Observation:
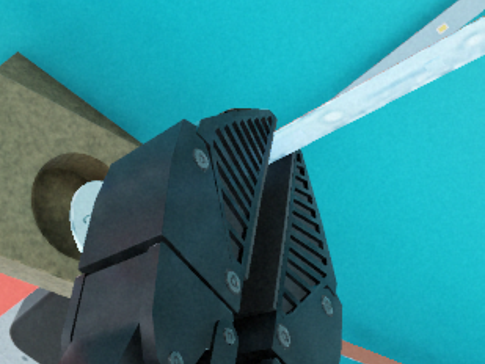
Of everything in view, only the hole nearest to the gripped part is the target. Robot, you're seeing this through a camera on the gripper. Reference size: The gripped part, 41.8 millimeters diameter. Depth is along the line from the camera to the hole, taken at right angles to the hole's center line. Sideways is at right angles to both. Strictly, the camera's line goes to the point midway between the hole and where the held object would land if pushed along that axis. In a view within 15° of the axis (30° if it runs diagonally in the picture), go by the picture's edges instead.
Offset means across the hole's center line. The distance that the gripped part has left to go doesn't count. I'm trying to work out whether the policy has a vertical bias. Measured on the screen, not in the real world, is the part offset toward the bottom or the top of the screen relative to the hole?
Bottom
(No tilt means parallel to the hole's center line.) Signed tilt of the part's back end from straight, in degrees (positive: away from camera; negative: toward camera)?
+17.9°
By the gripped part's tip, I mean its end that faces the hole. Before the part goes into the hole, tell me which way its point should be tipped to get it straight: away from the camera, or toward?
Away
